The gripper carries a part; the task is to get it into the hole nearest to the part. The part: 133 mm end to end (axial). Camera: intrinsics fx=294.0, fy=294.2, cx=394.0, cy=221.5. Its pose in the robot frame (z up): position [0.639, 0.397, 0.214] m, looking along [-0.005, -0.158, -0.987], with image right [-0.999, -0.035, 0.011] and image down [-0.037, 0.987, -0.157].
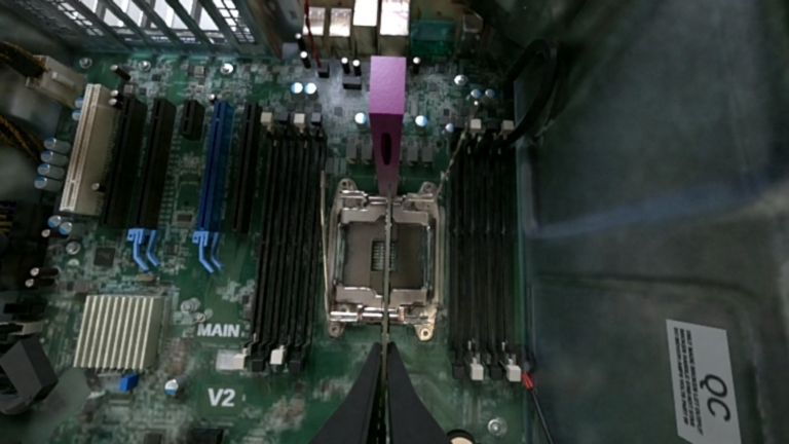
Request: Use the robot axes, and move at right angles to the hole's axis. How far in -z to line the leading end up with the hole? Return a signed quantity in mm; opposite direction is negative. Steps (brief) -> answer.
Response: Move right ≈ -2.2 mm, along [-1.00, 0.00, -0.02]
Move away from the camera ≈ -14.7 mm, along [0.02, 0.00, -1.00]
z: -2.2 × -0.02 + -14.7 × -1.0 = 14.7 mm
=> -14.7
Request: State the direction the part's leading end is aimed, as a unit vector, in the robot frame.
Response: [0.01, -0.99, -0.17]
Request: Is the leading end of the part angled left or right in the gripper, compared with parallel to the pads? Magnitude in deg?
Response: Right, 1°
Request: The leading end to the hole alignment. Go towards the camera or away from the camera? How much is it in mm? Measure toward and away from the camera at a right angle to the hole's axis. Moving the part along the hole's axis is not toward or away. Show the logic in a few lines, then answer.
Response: Leading end at (389, 199), hole at (386, 151)
Gap along the axis ≈ 16.6 mm
Pushed straight in, it lands at (391, 164)
Its miss has a component of 12.6 px away from the camera
Scale that way ≈ 0.85 px/mm
Offset = 12.6 / 0.85 = 14.8 mm
=> Towards, 14.8 mm
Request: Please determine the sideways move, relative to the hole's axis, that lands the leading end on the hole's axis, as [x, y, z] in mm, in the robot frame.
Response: [1.8, 0.0, 14.8]
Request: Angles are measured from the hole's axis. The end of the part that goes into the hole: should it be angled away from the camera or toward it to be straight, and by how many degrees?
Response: Toward the camera, 10°
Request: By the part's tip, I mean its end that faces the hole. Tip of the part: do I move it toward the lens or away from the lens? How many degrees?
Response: Toward the lens, 10°
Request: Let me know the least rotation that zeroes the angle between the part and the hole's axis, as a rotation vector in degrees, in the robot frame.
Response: [-10, 0, -1]
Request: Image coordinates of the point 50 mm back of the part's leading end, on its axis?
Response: (386, 315)
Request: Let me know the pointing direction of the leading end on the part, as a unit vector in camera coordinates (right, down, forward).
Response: [0.02, -0.95, 0.32]
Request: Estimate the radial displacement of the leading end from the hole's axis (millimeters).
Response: 14.9 mm
